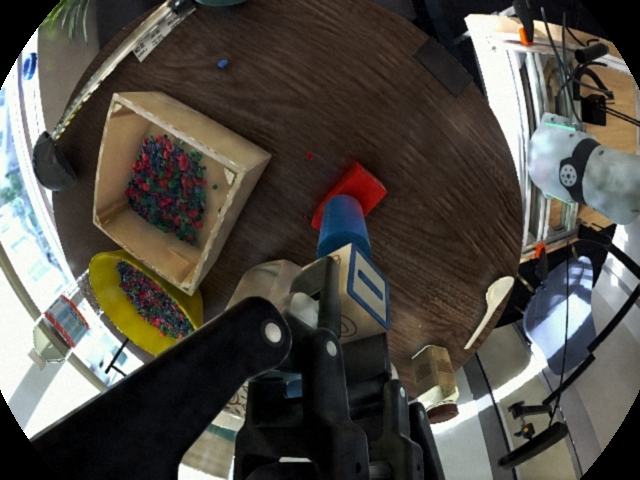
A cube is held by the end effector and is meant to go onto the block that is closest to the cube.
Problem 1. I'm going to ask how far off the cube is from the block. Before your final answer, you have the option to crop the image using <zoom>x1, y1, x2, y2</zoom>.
<zoom>290, 200, 410, 320</zoom>
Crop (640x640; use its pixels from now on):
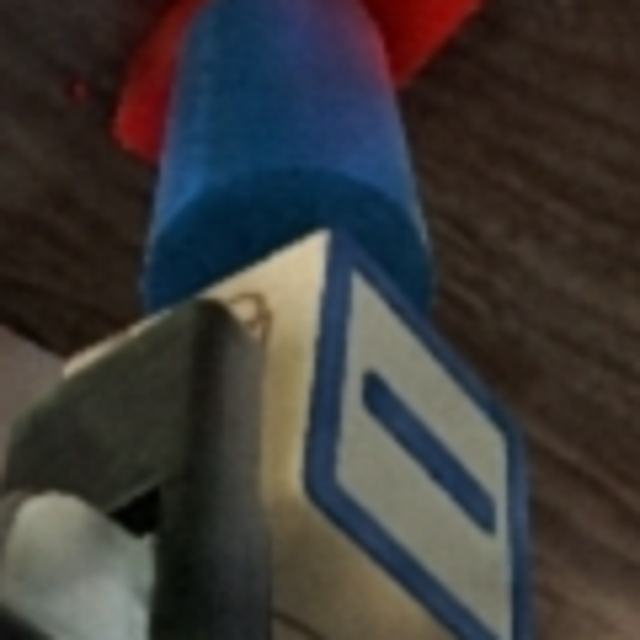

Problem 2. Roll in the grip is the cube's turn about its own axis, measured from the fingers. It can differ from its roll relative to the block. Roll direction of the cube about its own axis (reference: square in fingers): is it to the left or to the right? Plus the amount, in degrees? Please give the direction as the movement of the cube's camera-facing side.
0 degrees

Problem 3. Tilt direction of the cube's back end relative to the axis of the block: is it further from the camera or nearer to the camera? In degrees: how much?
Further, 8 degrees

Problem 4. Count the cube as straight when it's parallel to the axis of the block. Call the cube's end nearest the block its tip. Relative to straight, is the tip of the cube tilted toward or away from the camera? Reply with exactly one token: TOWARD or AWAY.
TOWARD

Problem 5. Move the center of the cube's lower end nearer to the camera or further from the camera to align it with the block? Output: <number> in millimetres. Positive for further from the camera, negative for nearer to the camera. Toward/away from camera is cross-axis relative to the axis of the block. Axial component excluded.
-0.6

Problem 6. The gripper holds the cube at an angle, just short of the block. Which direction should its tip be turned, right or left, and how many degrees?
Left, 6 degrees

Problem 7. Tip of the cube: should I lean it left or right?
Left.
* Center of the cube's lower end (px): (293, 396)
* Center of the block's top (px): (288, 299)
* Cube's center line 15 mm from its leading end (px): (274, 524)
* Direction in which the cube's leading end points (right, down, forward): [0.17, -0.60, 0.78]
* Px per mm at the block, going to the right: 10.0
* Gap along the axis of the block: 15.4 mm
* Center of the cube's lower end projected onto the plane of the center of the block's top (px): (291, 303)
